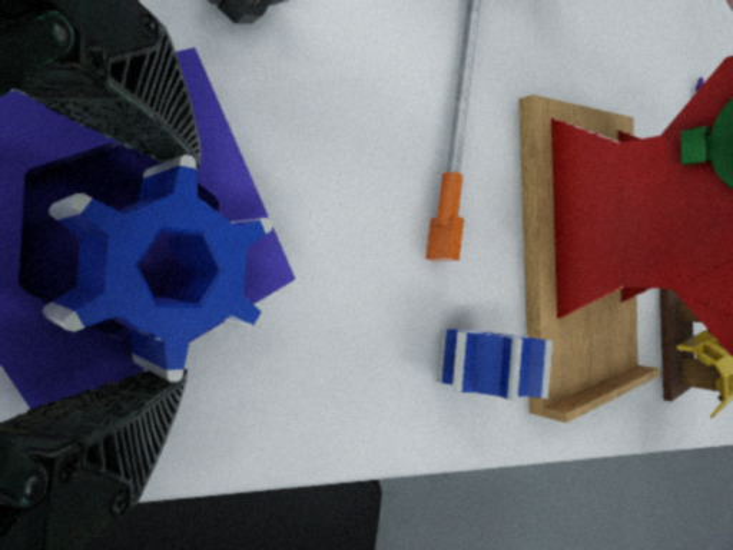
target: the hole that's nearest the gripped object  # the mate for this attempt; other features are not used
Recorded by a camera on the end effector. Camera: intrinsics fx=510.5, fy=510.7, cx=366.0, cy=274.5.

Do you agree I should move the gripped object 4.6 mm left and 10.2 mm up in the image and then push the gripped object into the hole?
Yes. It's already straight, so go ahead.
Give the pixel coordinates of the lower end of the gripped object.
(145, 266)
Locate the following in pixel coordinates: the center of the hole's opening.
(129, 238)
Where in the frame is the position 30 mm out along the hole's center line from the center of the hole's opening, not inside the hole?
(154, 235)
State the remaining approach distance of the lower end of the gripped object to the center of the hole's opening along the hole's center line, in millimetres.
Can't tell exactly when looking along the axis: roughly 0 to 9 mm. A side view would help.
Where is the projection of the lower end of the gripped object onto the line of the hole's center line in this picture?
(131, 238)
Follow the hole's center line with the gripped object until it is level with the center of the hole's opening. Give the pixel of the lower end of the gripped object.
(143, 266)
